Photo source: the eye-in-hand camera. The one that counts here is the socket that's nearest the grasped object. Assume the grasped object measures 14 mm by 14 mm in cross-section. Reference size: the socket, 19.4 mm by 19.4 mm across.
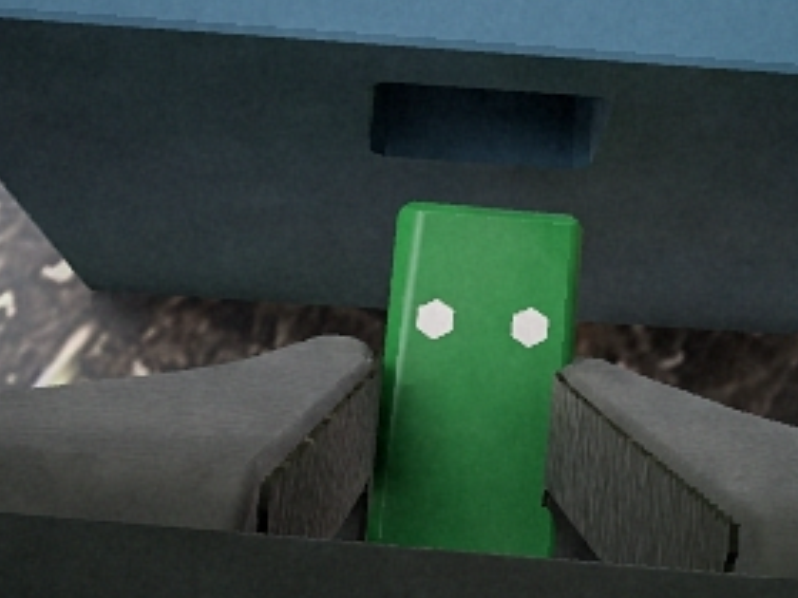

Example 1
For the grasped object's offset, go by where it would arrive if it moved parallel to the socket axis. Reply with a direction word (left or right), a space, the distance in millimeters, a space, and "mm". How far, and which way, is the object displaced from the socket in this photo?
right 0.7 mm
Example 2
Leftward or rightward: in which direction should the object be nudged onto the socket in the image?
Leftward
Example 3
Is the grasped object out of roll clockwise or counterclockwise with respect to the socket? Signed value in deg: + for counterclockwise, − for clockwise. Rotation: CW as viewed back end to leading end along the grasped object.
1
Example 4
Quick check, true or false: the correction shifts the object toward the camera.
False
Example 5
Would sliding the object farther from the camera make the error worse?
No
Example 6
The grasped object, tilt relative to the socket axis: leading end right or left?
Right
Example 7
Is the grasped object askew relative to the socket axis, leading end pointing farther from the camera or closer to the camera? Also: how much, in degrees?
Closer, 2°
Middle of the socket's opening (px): (485, 128)
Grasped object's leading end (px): (488, 226)
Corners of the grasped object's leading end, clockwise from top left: (399, 197), (584, 213), (568, 252), (401, 238)
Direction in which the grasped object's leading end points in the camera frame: [0.08, -0.97, 0.25]
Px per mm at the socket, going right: 12.1
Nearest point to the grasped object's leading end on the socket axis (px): (479, 235)
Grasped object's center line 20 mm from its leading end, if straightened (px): (474, 480)
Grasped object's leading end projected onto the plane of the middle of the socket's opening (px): (494, 117)
